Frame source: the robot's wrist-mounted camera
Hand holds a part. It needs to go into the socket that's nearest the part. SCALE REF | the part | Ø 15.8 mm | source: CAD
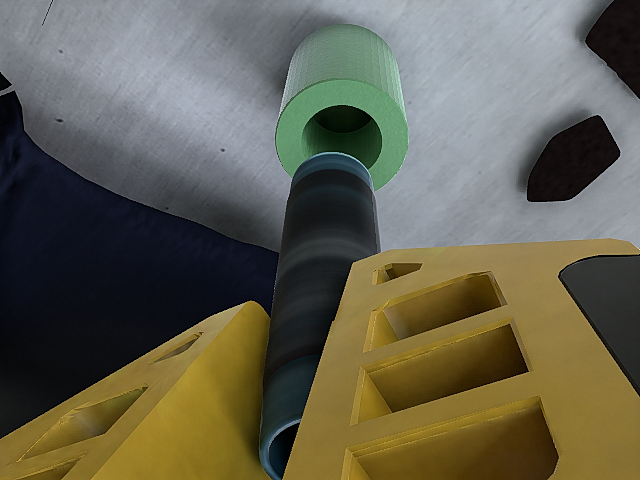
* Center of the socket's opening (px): (341, 143)
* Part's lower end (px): (331, 188)
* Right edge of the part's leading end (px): (373, 189)
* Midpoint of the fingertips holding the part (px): (320, 311)
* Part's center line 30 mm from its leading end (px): (330, 294)
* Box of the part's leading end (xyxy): [290, 151, 373, 223]
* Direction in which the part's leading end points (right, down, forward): [0.02, -0.57, 0.82]
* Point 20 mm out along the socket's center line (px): (340, 187)
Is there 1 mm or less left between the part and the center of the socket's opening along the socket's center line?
No
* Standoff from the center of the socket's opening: 31.1 mm
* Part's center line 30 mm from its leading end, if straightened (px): (326, 294)
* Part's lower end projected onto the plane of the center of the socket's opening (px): (335, 116)
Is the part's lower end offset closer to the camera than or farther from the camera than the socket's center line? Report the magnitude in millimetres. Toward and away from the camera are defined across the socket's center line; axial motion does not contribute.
Closer, 6.3 mm
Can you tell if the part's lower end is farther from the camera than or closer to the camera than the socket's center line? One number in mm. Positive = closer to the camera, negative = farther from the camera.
6.3
